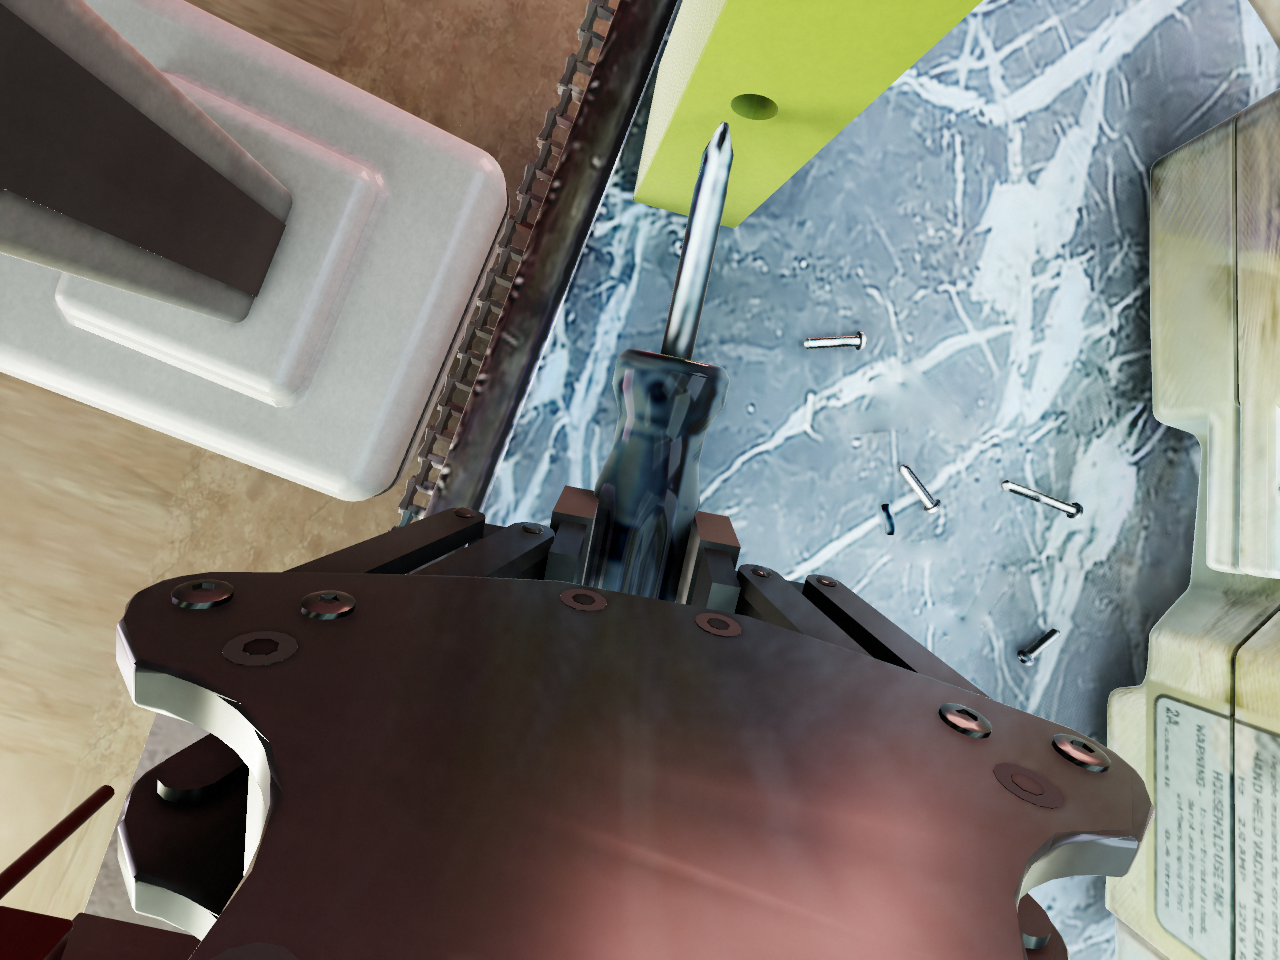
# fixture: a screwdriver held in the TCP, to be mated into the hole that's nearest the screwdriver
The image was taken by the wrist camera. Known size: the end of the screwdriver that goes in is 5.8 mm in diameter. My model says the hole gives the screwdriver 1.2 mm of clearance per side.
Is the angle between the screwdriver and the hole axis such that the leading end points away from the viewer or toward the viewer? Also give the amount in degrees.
Toward, 7°
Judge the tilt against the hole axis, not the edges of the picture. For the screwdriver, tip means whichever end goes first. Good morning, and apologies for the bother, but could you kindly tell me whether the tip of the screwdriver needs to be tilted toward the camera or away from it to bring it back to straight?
Away
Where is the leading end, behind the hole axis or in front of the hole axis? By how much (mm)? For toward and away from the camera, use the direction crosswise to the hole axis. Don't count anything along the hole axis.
Behind, 2 mm
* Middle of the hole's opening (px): [754, 107]
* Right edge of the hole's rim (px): [778, 111]
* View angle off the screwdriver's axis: 71°
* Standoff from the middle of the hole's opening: 3 mm
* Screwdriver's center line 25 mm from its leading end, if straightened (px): [694, 269]
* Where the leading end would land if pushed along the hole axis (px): [727, 107]
